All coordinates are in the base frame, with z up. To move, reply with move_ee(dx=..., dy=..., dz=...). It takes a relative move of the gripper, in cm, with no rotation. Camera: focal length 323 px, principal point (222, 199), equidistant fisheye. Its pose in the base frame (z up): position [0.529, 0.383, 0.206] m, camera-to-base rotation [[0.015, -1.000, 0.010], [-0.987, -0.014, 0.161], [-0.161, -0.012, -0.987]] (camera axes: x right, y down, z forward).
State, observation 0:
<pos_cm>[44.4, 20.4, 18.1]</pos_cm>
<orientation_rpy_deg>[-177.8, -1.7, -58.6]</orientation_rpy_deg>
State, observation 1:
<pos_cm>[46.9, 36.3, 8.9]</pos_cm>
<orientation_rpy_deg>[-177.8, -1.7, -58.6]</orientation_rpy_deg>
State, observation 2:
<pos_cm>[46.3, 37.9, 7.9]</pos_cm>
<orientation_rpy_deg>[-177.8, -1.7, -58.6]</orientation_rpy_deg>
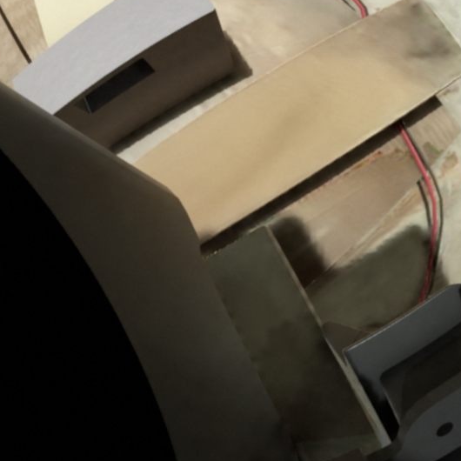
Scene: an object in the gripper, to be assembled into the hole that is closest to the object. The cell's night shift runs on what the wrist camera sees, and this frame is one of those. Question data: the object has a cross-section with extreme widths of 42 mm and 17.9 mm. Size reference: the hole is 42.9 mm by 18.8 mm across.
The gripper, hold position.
move_ee(dx=0.0, dy=0.0, dz=0.0)
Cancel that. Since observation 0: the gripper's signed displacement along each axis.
[1.9, 17.5, -10.2]
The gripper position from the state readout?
[46.3, 37.9, 7.9]
